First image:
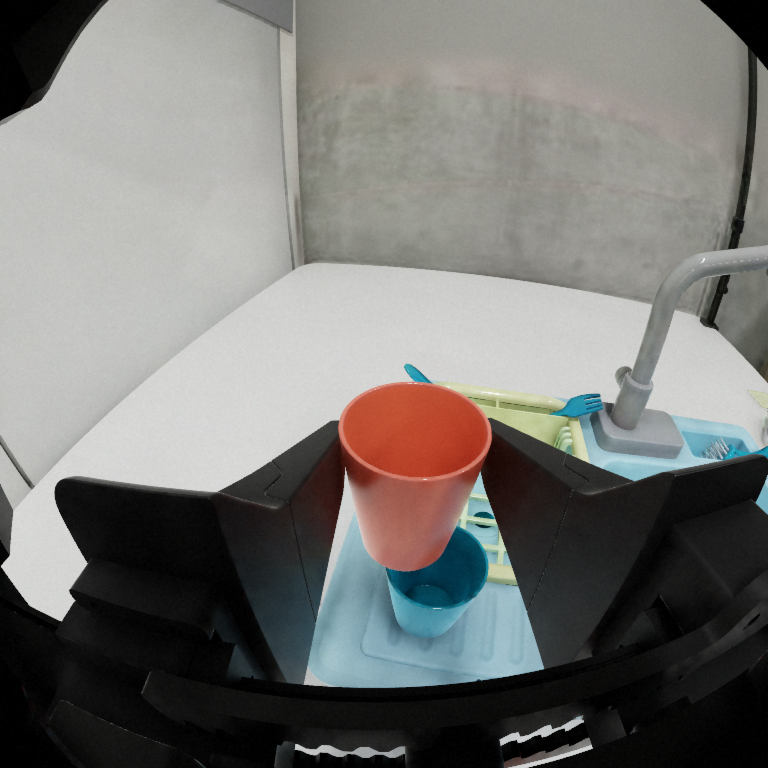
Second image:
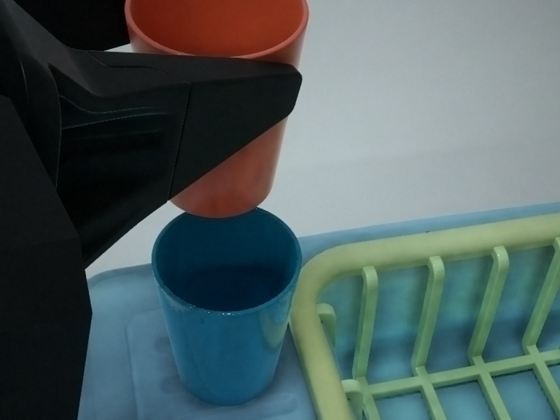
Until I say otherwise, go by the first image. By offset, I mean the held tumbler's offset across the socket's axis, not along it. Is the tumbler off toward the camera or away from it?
away
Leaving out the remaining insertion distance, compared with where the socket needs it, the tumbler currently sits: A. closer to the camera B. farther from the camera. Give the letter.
B
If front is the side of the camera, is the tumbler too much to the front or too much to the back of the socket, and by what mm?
Too much to the back, 0.7 mm.
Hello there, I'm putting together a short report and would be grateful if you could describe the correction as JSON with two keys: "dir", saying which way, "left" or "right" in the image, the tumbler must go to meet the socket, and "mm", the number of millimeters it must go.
{"dir": "right", "mm": 13.7}
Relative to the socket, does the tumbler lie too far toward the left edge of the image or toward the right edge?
It lies too far toward the left edge.
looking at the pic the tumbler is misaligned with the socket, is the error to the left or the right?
to the left
